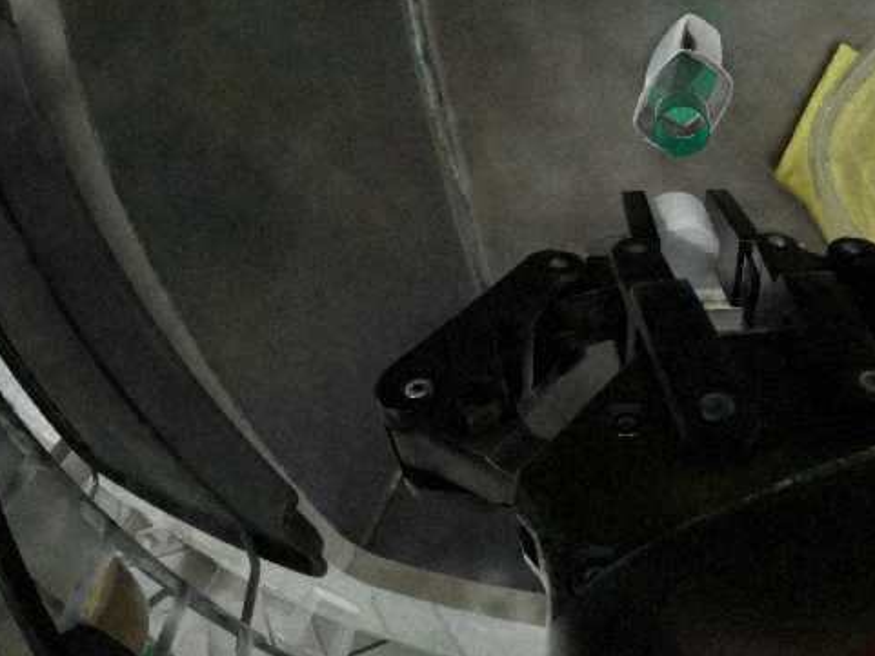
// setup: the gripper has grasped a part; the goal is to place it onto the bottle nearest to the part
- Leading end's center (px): [672, 222]
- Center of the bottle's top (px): [681, 130]
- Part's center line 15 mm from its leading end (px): [681, 250]
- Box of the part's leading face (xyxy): [636, 191, 706, 250]
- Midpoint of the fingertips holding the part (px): [671, 224]
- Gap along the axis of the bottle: 31.5 mm
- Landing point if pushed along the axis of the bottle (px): [674, 179]

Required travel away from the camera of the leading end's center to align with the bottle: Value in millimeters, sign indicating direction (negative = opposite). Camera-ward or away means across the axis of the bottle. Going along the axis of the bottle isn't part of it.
-19.2

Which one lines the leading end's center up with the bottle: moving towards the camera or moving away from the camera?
Towards

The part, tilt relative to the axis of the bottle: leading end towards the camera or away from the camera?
Towards
